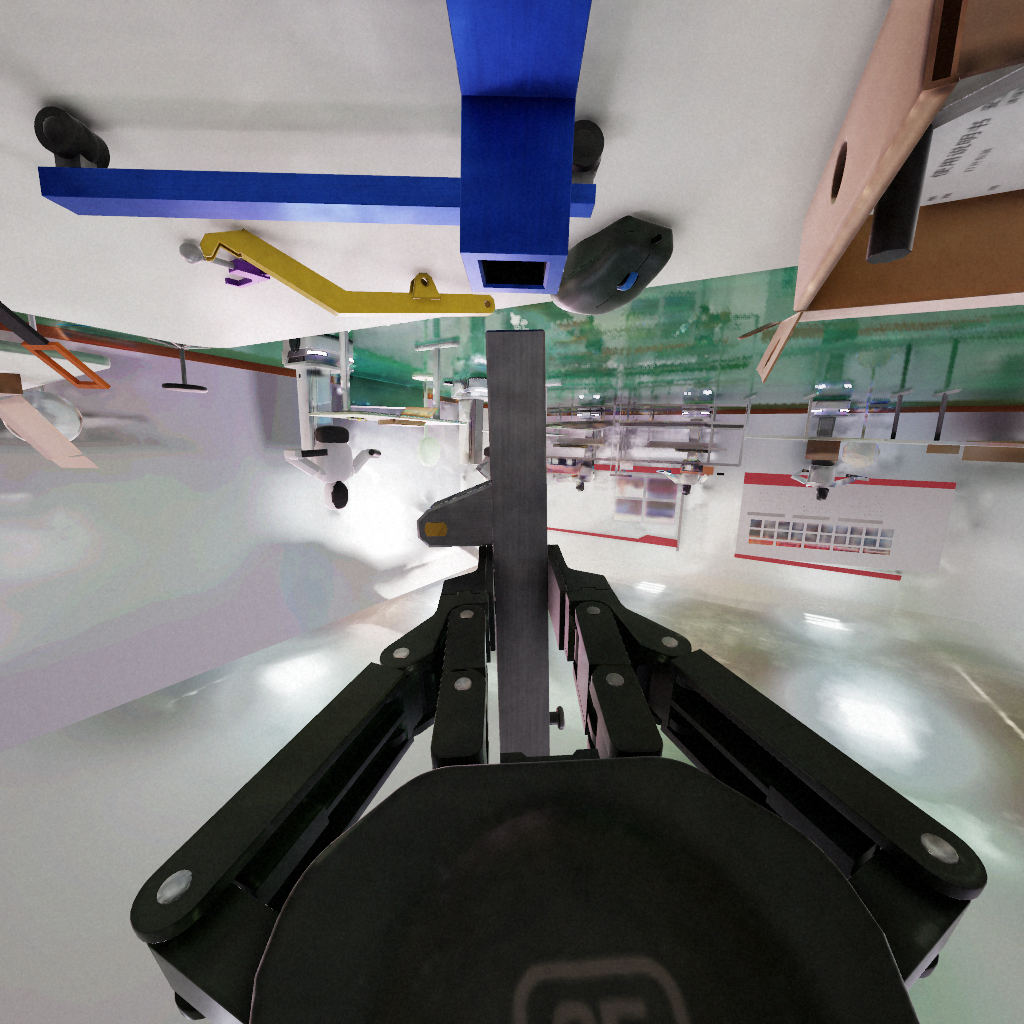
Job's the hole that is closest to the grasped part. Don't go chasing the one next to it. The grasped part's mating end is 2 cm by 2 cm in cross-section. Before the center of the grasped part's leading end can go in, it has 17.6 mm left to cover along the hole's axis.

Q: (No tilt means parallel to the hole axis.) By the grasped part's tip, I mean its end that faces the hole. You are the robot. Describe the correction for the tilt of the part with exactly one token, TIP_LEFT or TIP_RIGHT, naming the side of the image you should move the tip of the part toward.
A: TIP_RIGHT
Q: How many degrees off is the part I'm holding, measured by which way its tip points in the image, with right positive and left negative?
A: -3°
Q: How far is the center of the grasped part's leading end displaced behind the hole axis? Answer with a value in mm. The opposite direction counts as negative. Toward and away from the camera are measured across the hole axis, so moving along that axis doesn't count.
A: 6.9
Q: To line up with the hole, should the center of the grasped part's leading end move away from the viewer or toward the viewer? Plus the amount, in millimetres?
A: 6.9 mm toward
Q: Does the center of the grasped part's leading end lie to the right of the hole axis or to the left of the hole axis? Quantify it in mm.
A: 0.6 mm right
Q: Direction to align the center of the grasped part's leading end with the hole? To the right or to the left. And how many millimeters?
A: 0.6 mm left
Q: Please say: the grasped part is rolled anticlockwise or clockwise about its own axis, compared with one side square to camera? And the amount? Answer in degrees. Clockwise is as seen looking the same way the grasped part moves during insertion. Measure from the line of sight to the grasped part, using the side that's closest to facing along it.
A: 3° clockwise
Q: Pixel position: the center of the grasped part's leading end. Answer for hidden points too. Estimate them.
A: [514, 336]
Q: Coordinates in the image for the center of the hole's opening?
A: [514, 275]
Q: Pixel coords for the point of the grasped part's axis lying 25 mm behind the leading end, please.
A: [515, 408]
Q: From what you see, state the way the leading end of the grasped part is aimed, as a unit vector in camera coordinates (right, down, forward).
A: [-0.03, -0.98, -0.17]
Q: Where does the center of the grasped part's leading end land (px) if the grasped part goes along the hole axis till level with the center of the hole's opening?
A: [515, 283]
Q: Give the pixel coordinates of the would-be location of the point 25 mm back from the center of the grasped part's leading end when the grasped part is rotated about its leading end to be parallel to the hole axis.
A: [511, 408]
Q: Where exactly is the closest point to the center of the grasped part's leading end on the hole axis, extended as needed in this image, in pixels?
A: [512, 331]
